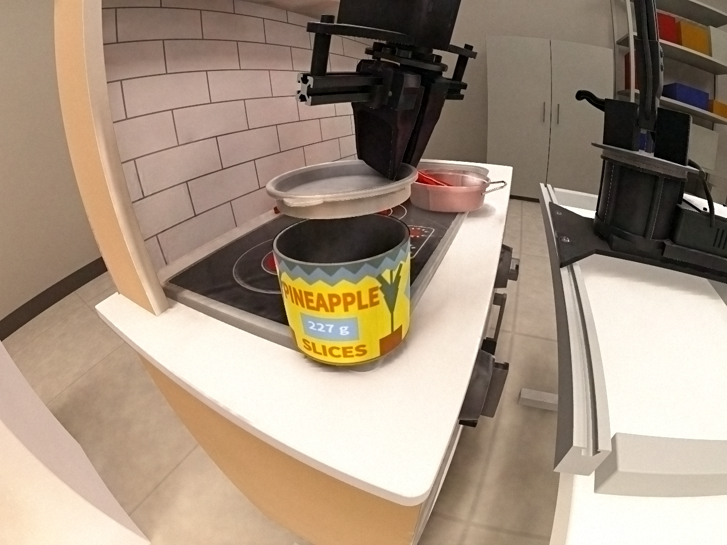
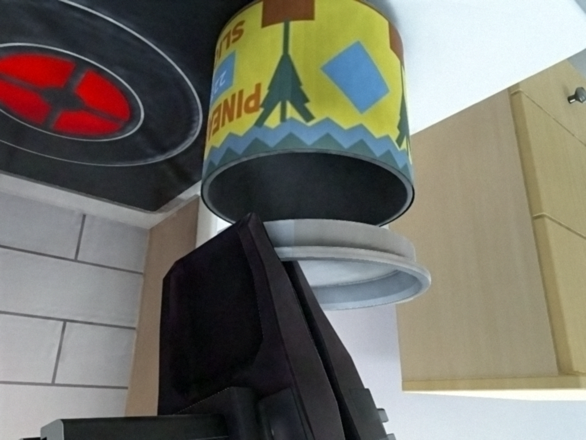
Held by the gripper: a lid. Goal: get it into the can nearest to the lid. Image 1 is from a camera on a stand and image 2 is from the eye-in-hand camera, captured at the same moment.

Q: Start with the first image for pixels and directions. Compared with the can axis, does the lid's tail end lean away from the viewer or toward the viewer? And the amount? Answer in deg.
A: toward, 1°
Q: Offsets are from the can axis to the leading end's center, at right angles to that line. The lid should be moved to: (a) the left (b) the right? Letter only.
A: a
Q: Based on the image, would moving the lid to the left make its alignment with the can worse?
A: No
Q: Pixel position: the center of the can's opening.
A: (340, 233)
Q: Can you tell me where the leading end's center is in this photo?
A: (343, 195)
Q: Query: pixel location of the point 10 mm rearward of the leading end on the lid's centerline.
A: (341, 173)
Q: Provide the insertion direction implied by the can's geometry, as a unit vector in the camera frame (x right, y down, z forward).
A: [0.06, 0.87, 0.48]
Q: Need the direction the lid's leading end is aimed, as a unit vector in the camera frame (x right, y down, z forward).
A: [0.08, 0.86, 0.50]
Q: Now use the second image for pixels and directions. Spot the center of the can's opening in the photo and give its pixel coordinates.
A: (306, 202)
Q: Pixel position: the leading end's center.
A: (308, 255)
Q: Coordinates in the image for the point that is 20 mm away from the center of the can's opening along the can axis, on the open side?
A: (305, 266)
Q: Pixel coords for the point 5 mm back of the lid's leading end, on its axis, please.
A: (308, 273)
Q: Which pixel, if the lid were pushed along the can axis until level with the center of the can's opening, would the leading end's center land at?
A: (309, 198)
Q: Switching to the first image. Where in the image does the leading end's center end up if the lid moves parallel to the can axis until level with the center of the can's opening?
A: (346, 233)
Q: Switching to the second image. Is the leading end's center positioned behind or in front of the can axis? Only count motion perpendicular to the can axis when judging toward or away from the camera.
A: in front
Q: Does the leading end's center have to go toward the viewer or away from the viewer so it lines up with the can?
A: away
